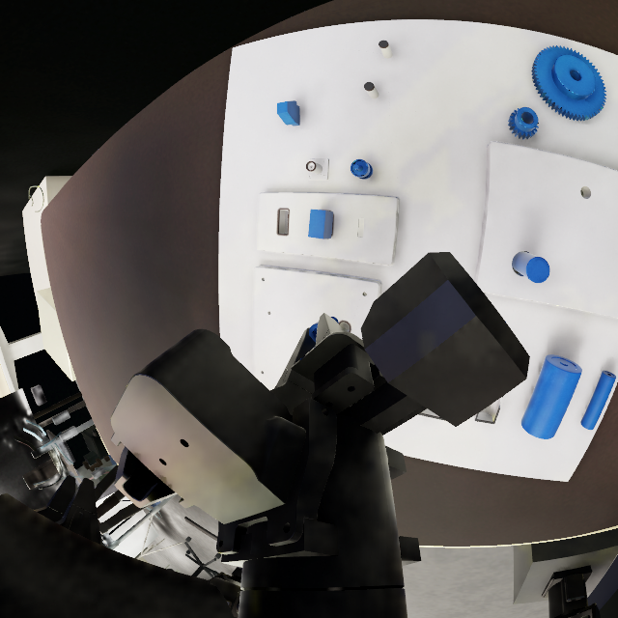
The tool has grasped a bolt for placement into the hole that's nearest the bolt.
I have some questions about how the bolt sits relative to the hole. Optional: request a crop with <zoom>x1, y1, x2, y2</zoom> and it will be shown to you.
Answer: <zoom>310, 260, 410, 360</zoom>
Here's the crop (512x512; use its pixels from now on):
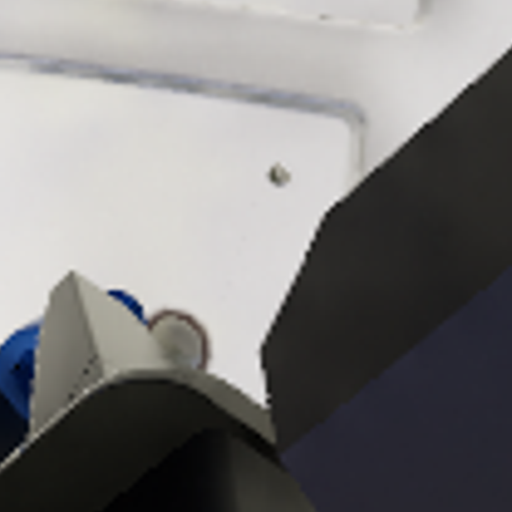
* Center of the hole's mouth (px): (175, 347)
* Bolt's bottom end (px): (119, 316)
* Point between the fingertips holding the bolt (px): (51, 342)
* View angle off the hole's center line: 25 degrees
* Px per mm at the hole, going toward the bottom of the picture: 6.0
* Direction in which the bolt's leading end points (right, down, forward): [0.42, -0.22, 0.88]
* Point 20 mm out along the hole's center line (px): (133, 387)
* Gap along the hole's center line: 30 mm
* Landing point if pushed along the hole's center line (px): (184, 262)

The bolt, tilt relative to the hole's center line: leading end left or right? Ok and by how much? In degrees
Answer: Unclear from this view: probably between 45 degrees left and 7 degrees right. A closer look or another angle would help.

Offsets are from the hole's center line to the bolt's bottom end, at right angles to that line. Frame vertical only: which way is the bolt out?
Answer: Toward the top

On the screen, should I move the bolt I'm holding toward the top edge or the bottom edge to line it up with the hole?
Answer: bottom

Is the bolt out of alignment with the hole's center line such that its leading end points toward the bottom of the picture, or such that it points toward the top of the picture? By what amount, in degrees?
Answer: Hard to tell from this view: somewhere between 33 degrees up and 19 degrees down. A closer look or another angle would help.
